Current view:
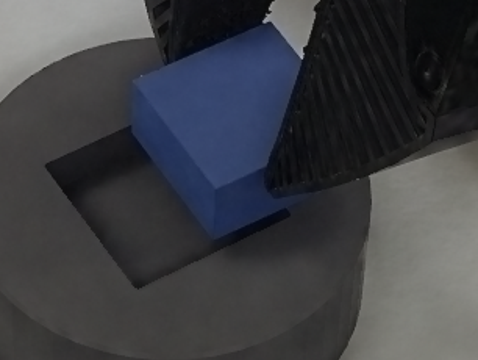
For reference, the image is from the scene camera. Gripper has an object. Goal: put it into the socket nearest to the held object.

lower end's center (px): (240, 155)
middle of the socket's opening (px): (167, 190)
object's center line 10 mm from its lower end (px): (243, 111)
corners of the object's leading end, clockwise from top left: (130, 132), (267, 72), (351, 178), (213, 241)
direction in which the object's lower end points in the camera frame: [-0.03, 0.61, 0.79]
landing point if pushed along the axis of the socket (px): (240, 168)

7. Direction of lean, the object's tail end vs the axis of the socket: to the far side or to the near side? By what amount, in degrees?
far side, 1°

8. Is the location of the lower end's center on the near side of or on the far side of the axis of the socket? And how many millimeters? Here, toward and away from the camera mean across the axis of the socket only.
far side, 4.7 mm

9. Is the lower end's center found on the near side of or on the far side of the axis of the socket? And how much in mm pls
far side, 4.7 mm

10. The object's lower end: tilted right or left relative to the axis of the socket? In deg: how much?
0°

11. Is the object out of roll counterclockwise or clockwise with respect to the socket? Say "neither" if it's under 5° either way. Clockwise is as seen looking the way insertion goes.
neither
